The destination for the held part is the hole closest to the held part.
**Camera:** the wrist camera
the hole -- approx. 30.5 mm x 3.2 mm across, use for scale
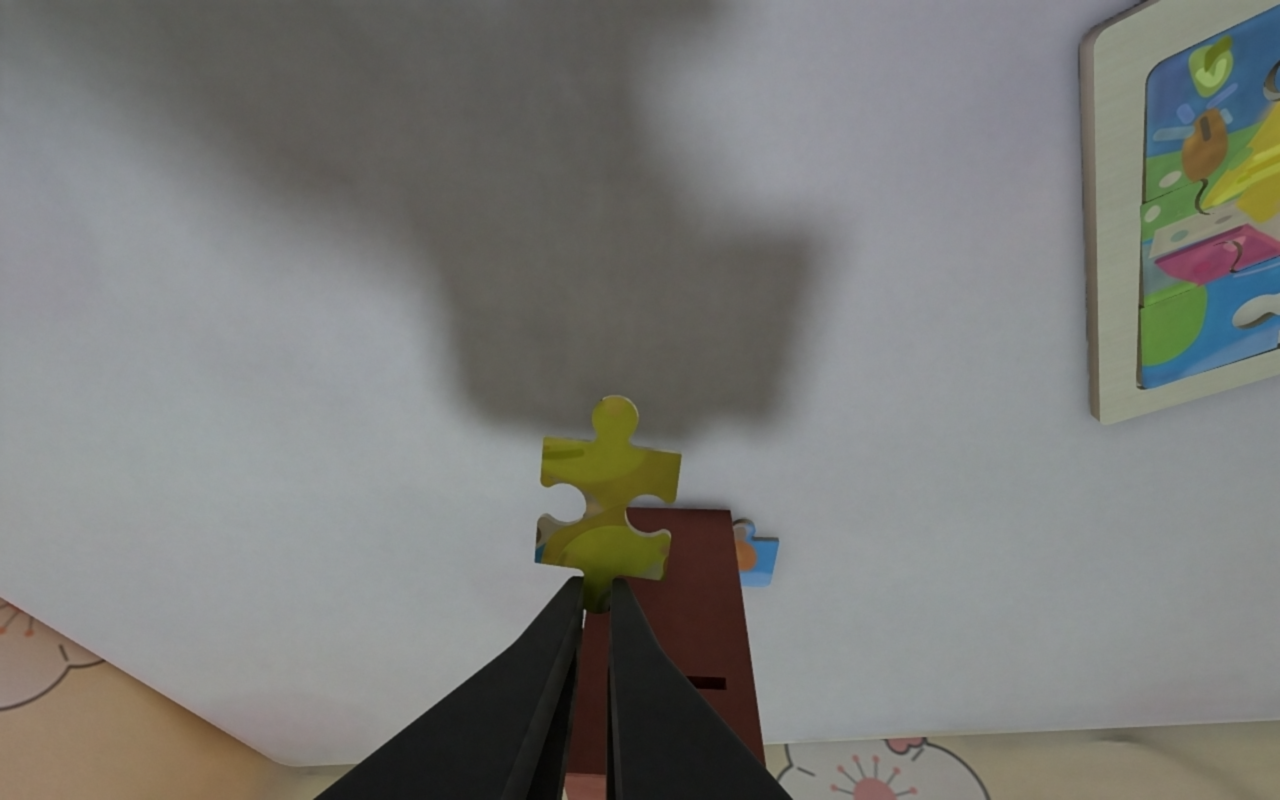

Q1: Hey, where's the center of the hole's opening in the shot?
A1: (670, 681)
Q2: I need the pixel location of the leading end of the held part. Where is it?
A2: (595, 611)
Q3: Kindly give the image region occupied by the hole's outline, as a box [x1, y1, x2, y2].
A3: [614, 672, 726, 690]
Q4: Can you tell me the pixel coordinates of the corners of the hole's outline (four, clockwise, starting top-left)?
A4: (615, 672), (725, 677), (726, 690), (614, 685)
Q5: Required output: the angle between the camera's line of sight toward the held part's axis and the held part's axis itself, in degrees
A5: 55
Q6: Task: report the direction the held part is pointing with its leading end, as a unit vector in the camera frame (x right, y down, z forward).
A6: [-0.11, 0.98, 0.19]
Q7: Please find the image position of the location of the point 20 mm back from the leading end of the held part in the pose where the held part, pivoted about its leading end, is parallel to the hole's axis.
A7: (589, 554)
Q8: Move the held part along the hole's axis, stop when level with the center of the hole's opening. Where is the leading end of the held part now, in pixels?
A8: (605, 690)
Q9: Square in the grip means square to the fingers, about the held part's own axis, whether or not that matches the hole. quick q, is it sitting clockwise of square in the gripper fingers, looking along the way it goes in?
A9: yes
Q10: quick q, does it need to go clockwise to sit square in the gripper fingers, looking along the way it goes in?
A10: no
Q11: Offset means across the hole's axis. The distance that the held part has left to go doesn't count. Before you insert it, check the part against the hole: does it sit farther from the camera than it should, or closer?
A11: Closer
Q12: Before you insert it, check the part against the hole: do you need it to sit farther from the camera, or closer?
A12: Farther
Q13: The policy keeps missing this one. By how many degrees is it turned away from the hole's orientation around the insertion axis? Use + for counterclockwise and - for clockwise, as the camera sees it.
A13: -3°
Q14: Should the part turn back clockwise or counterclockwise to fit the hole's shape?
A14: counterclockwise
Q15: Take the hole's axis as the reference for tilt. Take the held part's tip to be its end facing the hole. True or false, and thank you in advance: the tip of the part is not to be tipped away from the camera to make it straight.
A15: False
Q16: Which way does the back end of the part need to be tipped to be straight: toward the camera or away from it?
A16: The back end needs to be tipped toward the camera.
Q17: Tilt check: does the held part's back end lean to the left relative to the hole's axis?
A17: no
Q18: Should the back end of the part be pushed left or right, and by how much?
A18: Left, 8°
